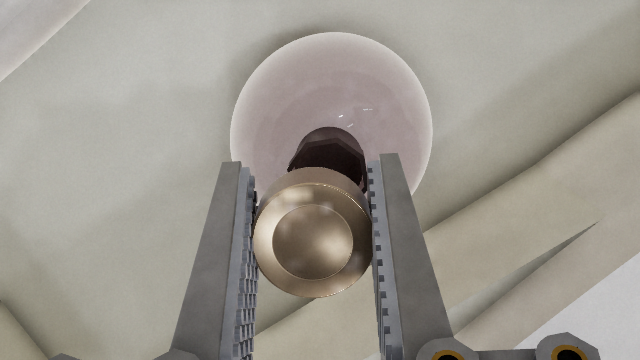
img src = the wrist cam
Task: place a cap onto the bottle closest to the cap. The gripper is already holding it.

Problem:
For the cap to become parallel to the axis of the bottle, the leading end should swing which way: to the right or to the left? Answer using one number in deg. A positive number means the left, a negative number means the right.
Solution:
-0.9
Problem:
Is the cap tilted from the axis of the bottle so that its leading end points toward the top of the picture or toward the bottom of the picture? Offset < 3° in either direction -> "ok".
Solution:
Up
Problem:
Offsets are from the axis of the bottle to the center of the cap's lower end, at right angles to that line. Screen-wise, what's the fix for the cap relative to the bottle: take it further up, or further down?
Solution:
Take it further up on the screen.
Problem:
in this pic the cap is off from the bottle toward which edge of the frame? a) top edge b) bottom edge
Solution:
b
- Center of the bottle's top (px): (328, 178)
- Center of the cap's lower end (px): (313, 221)
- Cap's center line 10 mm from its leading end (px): (313, 236)
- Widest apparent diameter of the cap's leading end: 115 px
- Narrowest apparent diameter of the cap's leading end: 107 px
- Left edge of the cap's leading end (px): (256, 221)
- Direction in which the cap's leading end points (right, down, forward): [0.01, -0.29, 0.96]
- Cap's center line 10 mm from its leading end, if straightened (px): (312, 233)
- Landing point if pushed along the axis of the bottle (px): (316, 199)
